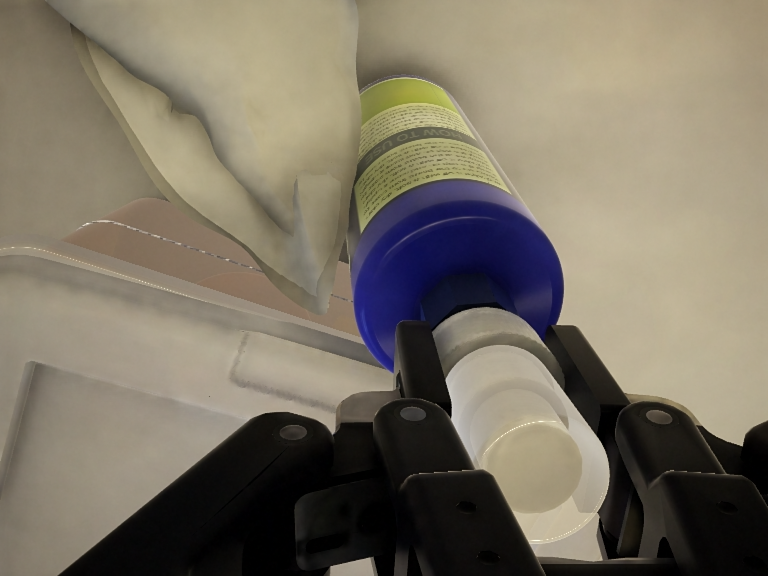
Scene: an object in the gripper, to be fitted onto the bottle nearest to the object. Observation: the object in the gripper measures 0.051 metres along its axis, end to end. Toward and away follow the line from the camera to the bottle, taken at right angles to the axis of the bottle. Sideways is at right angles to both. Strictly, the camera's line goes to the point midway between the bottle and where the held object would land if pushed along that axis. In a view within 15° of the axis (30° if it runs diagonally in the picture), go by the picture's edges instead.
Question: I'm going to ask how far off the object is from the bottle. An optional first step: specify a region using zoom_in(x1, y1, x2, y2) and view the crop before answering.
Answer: zoom_in(290, 126, 740, 576)
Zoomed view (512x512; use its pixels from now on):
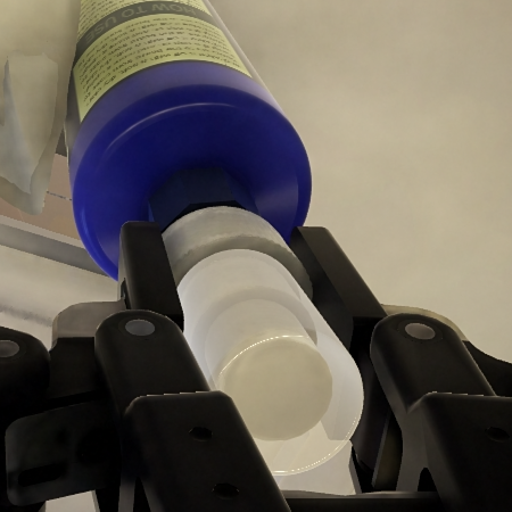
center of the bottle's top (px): (212, 249)
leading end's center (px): (218, 277)
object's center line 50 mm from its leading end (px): (283, 402)
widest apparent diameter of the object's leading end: 149 px
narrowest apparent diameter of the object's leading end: 138 px
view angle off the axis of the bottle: 33°
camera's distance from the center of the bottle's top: 17.5 cm
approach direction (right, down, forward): [-0.09, -0.45, 0.89]
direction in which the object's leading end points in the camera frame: [-0.06, -0.24, 0.97]
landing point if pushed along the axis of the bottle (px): (213, 264)
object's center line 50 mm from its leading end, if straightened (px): (289, 472)
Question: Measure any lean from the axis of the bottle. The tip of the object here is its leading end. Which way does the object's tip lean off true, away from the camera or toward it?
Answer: Away
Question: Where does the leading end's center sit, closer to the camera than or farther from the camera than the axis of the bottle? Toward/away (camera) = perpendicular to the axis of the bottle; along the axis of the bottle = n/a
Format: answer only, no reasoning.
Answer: farther
